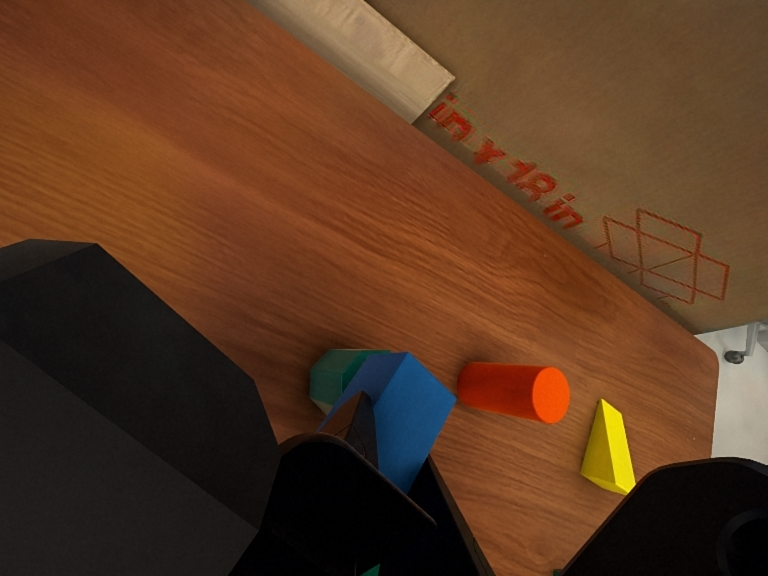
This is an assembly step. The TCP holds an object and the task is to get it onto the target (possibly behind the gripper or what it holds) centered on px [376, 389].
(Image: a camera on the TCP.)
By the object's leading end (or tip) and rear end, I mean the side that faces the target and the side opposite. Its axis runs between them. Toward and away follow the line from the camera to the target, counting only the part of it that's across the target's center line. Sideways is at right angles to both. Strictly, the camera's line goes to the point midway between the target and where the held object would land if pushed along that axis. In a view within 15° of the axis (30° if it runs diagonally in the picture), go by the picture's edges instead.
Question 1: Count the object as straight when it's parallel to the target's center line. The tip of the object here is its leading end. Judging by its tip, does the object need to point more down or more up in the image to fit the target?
up

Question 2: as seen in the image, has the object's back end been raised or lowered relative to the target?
it's been raised.

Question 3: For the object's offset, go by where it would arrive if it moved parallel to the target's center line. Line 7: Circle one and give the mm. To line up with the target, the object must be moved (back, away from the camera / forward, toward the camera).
Back, away from the camera, 14 mm

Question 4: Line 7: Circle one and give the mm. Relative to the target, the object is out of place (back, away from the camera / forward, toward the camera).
Forward, toward the camera, 14 mm

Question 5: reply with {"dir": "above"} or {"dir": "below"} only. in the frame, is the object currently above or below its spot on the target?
{"dir": "below"}

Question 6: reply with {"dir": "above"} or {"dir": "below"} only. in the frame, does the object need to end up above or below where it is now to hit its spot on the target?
{"dir": "above"}
